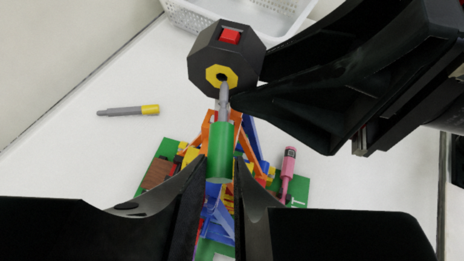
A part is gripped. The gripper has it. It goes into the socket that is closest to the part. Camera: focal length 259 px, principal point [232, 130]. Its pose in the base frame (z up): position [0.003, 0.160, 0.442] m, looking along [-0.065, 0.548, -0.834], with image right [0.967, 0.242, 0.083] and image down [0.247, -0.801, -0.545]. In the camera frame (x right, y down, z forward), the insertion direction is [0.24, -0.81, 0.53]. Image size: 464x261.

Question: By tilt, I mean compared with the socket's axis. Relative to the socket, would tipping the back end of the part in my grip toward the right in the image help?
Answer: No
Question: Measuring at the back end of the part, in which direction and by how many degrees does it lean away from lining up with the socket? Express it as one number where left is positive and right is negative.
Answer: -13.8°
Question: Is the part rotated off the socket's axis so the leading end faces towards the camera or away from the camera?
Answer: Towards
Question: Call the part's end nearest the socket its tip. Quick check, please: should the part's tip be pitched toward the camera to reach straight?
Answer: No
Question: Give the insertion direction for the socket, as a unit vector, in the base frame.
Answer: [0.00, 1.00, 0.02]
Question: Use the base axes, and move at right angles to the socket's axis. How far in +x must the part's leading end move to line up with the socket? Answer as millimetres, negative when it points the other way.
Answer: -2.7
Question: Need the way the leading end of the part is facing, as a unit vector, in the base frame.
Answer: [-0.22, 0.96, 0.16]
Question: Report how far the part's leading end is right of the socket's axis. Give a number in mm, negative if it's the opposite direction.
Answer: 2.9
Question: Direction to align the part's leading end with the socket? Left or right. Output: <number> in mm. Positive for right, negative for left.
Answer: -2.9
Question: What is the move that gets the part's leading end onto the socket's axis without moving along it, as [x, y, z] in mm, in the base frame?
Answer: [-2.7, 0.0, 1.5]
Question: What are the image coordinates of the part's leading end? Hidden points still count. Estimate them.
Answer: [224, 81]
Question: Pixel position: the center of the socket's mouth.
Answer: [221, 77]
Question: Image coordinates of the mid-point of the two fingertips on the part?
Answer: [219, 151]
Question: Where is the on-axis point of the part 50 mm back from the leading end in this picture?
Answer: [220, 152]
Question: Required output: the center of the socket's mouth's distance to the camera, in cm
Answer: 17.7 cm
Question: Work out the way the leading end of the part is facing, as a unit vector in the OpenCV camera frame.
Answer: [0.04, -0.91, 0.41]
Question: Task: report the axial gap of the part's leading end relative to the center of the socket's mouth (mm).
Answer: 1.4 mm
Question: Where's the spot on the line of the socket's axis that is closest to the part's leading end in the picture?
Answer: [221, 79]
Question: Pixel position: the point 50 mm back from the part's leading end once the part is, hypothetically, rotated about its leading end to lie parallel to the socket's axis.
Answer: [202, 144]
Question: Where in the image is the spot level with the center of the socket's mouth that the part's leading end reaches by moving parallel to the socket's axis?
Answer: [225, 80]
